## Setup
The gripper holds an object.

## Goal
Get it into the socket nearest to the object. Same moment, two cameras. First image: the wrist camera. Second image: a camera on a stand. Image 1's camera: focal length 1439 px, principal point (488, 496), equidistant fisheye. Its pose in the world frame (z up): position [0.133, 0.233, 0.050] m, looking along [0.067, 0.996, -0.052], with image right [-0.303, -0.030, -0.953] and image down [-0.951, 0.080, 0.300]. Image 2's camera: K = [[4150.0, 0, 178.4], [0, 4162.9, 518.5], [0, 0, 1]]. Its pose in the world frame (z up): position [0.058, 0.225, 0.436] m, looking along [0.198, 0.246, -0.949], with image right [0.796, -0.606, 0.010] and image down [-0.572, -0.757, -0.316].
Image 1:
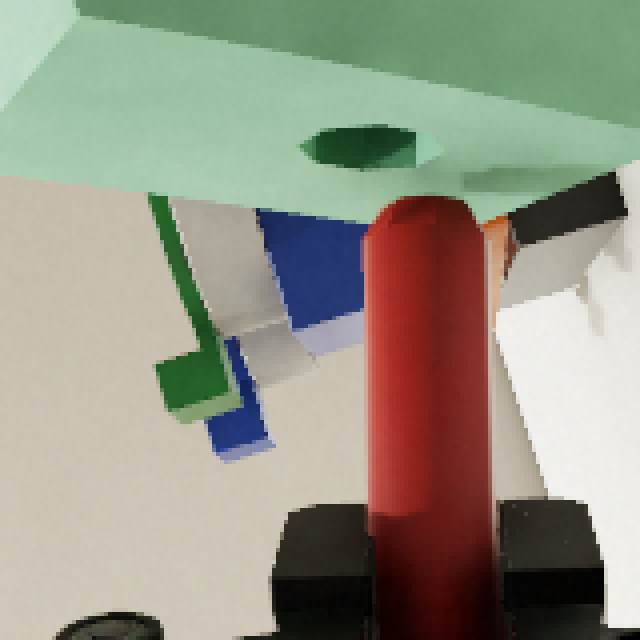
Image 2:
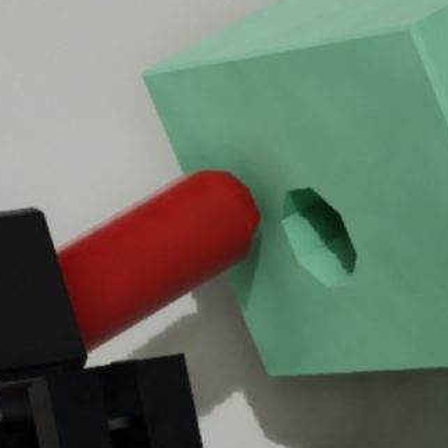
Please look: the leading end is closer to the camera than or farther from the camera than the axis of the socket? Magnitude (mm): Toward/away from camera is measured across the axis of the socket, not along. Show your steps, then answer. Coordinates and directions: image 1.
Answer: Image 1: leading end at (426, 206), socket at (371, 148)
Image 2: leading end at (237, 202), socket at (318, 237)
Let g be the gap along the axis, d the offset away from image 1's camera, and s the offset to the right in image 1
s ≈ 4.5 mm
In image 1 it looks 4.9 mm out along the axis: 0.95 g + 0.32 d - 0.01 s = 4.9
In image 2 it looks -7.3 mm across the axis (down is positive): -0.96 d + 0.29 s = -7.3
Solving: g = 2.2 mm, d = 9.0 mm
Final answer: farther, 9.0 mm
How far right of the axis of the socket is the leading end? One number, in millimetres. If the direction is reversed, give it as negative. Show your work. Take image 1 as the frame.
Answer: Leading end at (426, 206), socket at (371, 148)
Gap along the axis ≈ 2.2 mm
Pushed straight in, it lands at (426, 181)
Its miss has a component of 55.0 px right
Scale that way ≈ 12.18 px/mm
Offset = 55.0 / 12.18 = 4.5 mm
Final answer: 4.5
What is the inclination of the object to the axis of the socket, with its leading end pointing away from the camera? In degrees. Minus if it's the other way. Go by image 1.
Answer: 1
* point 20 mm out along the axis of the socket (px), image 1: (370, 397)
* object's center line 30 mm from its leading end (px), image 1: (433, 560)
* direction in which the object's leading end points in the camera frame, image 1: [-0.03, -1.00, 0.10]
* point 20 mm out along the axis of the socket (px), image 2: (169, 323)
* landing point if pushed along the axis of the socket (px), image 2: (253, 194)
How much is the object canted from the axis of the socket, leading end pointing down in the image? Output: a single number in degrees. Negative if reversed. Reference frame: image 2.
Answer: -1
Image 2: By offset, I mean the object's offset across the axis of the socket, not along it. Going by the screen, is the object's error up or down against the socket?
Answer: The error is up on the screen.
